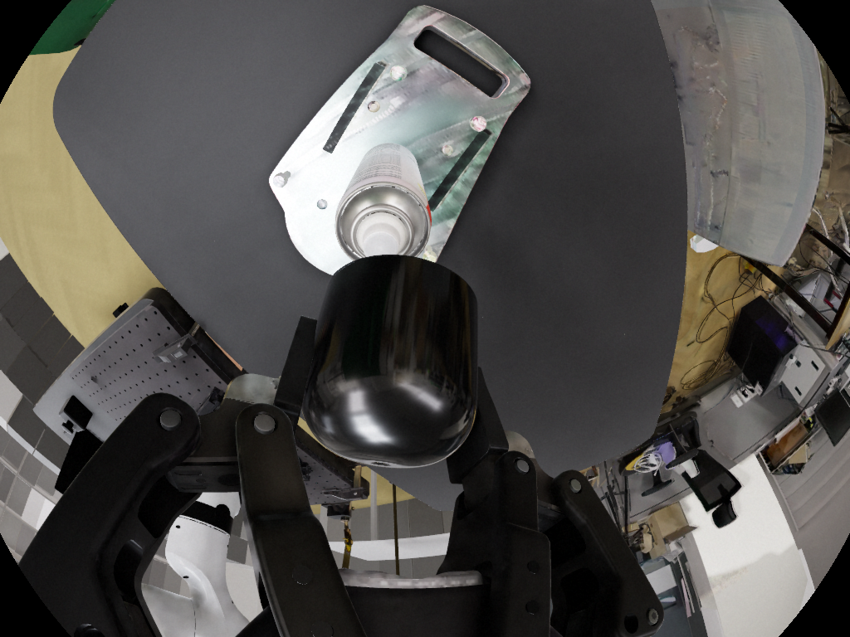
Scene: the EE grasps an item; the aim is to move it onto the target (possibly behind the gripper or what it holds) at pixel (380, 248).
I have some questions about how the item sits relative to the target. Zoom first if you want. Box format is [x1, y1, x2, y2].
[250, 130, 590, 470]
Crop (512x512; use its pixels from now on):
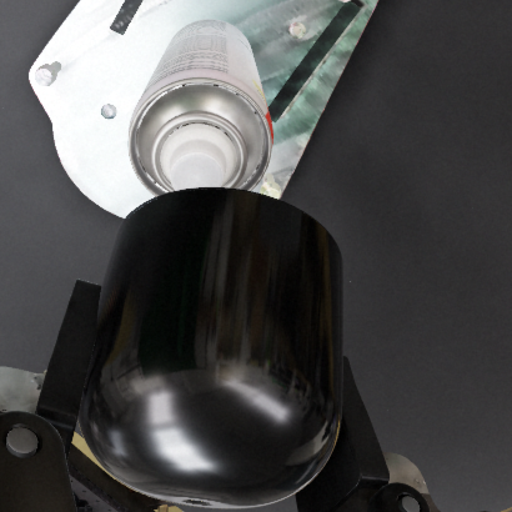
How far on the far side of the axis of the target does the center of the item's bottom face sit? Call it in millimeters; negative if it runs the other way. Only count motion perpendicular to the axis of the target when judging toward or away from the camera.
0.3
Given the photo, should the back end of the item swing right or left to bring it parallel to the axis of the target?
right
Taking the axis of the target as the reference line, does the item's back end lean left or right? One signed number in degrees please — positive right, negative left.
-7
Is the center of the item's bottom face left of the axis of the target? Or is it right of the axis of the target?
right
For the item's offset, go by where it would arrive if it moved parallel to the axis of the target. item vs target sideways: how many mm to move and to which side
8.6 mm, left
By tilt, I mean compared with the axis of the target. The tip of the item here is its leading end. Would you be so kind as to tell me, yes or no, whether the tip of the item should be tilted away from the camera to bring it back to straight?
Yes
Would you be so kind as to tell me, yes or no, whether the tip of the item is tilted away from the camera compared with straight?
No
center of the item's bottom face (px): (227, 267)
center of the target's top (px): (196, 178)
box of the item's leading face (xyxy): [114, 186, 342, 322]
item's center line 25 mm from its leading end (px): (213, 367)
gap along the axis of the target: 44.6 mm
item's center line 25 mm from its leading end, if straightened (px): (230, 345)
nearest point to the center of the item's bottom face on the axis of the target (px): (189, 265)
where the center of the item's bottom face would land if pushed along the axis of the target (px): (225, 180)
